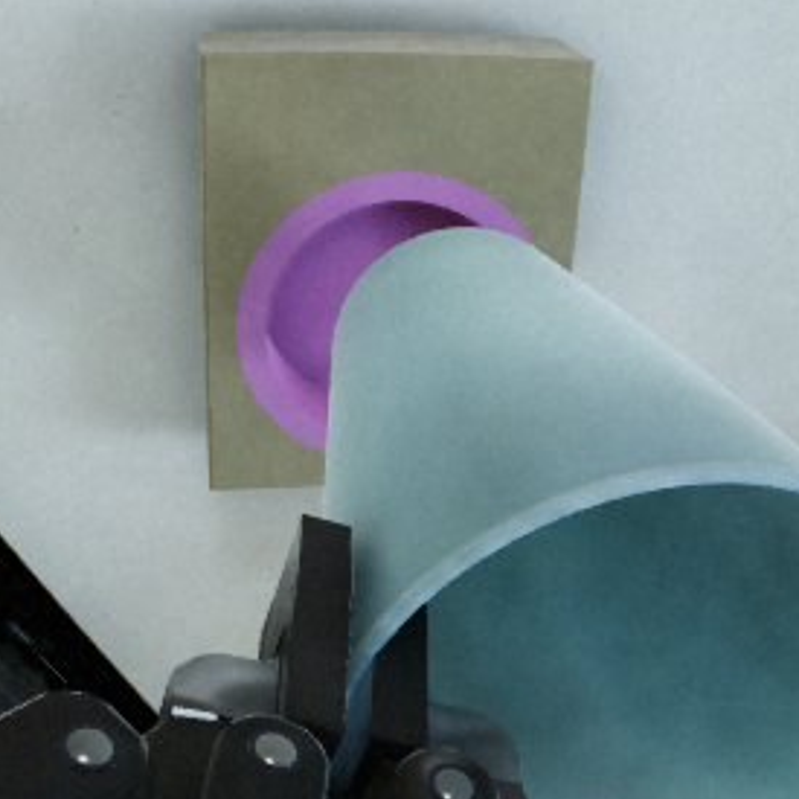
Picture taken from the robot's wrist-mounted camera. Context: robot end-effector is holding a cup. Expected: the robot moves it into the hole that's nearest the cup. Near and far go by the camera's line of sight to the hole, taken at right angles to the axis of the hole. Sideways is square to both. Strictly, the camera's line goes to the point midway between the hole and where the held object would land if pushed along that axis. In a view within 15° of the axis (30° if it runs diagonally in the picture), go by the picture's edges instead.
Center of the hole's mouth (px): (396, 325)
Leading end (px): (455, 342)
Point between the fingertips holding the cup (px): (340, 590)
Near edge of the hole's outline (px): (342, 213)
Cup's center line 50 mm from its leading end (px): (509, 455)
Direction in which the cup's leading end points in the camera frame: [-0.12, -0.53, 0.84]
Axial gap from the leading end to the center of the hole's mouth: 39.9 mm
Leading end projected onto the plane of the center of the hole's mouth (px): (422, 277)
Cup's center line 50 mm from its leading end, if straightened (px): (512, 453)
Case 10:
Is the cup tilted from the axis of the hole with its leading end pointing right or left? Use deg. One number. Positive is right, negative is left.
1
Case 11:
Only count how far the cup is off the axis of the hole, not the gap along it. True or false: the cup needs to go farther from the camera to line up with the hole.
True
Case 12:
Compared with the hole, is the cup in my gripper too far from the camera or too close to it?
It's too close to the camera.
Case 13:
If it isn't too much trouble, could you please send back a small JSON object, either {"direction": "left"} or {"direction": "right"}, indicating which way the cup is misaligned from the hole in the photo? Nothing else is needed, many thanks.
{"direction": "right"}
